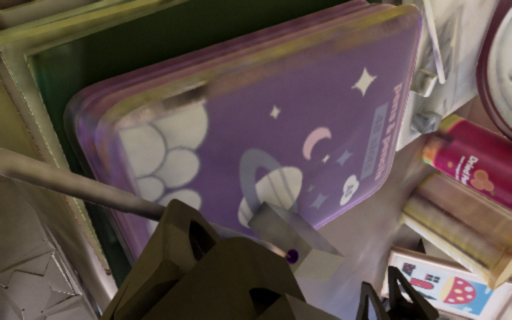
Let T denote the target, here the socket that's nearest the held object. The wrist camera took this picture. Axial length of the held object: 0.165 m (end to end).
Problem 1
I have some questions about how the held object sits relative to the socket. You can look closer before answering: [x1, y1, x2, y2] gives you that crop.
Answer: [240, 220, 340, 320]
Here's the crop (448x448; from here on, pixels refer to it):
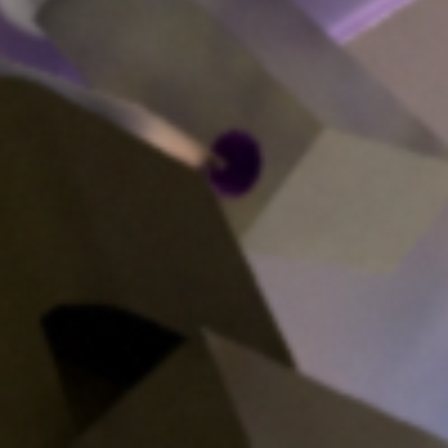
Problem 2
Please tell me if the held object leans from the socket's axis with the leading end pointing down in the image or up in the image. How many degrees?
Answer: Down, 3 deg
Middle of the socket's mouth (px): (234,163)
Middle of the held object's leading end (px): (223,163)
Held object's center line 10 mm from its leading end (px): (182,150)
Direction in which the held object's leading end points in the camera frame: [0.61, 0.36, 0.71]
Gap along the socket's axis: 3 mm
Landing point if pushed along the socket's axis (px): (234,166)
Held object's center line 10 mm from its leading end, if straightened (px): (182,154)
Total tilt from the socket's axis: 3 deg
